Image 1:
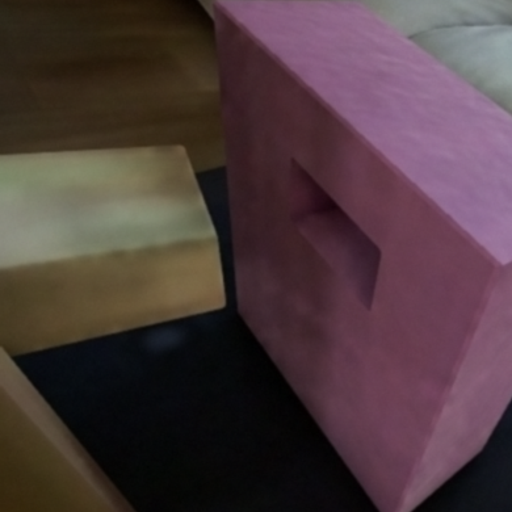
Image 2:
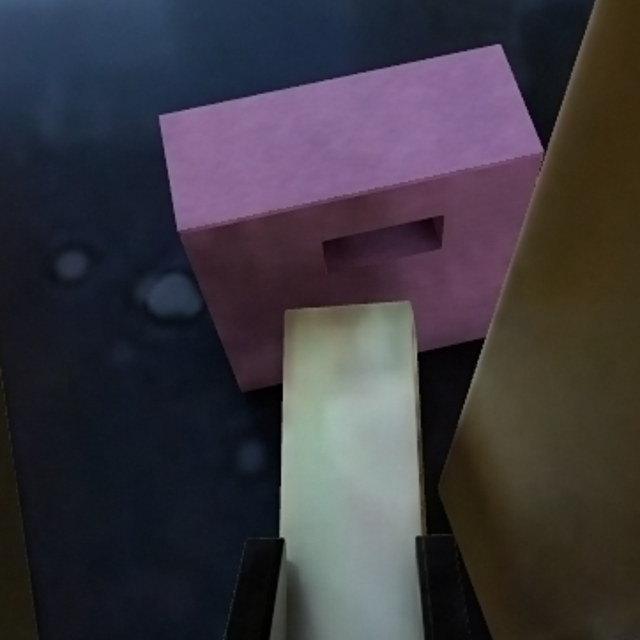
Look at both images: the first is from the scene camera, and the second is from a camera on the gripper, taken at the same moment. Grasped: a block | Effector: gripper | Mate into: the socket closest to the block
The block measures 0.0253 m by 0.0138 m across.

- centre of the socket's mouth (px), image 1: (330, 233)
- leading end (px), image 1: (204, 222)
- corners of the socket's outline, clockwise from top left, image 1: (290, 155), (381, 251), (370, 312), (289, 219)
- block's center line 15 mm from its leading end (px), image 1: (78, 239)
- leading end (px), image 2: (351, 318)
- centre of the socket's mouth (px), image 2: (383, 245)
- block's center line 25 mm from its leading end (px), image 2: (353, 437)
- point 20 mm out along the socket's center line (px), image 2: (407, 328)
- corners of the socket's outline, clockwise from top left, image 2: (321, 241), (444, 214), (441, 248), (326, 274)
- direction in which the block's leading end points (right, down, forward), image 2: [0.00, -0.88, 0.48]
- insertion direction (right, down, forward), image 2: [-0.21, -0.85, 0.48]
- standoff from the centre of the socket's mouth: 15.1 mm
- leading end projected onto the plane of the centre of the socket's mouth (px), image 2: (335, 256)
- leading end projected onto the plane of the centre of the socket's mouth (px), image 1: (297, 197)
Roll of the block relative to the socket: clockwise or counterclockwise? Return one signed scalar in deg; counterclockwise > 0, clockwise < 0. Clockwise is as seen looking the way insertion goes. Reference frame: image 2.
5
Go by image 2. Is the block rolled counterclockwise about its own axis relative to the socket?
yes
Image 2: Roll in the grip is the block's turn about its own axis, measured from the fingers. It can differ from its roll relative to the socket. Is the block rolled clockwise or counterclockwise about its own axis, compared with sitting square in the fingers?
counterclockwise
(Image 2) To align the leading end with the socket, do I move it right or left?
right
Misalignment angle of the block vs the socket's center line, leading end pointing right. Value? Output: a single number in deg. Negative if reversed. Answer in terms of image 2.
12
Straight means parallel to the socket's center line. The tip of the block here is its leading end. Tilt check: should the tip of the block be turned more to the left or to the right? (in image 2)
left
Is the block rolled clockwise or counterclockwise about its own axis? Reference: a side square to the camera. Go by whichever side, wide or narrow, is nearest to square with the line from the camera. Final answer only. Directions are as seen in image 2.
counterclockwise
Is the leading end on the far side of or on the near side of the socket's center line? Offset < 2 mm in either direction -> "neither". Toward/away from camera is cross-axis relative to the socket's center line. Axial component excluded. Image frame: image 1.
far side
